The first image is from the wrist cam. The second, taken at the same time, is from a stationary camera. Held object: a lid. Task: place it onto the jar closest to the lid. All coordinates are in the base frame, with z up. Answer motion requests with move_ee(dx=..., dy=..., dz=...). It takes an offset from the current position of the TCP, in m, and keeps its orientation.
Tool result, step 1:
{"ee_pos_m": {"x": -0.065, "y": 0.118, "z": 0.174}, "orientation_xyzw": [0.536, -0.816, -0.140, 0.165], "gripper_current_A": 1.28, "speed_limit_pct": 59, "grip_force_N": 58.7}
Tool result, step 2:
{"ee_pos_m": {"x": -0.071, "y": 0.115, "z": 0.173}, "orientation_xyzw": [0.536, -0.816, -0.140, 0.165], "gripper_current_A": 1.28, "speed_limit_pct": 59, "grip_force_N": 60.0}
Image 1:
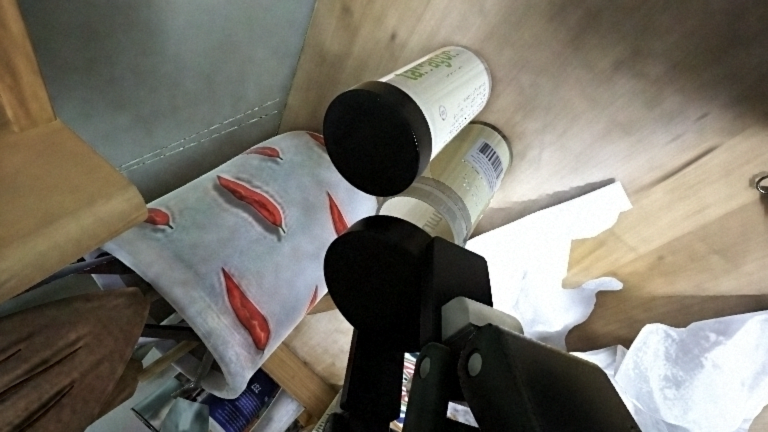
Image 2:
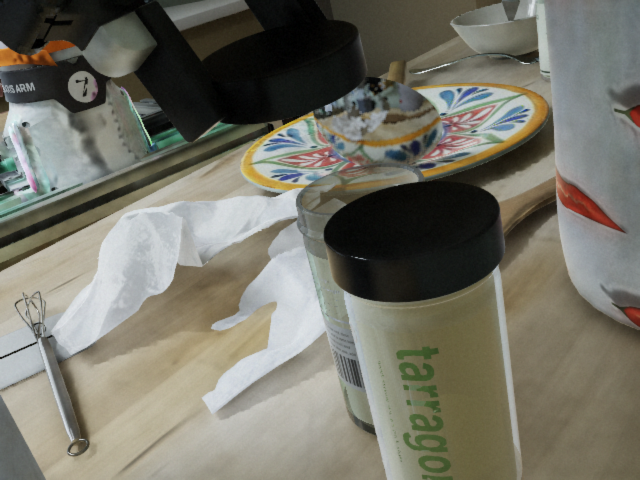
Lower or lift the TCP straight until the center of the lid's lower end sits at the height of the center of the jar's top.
move_ee(dx=0.000, dy=0.000, dz=-0.042)

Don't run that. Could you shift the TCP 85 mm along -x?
move_ee(dx=-0.085, dy=0.000, dz=0.000)
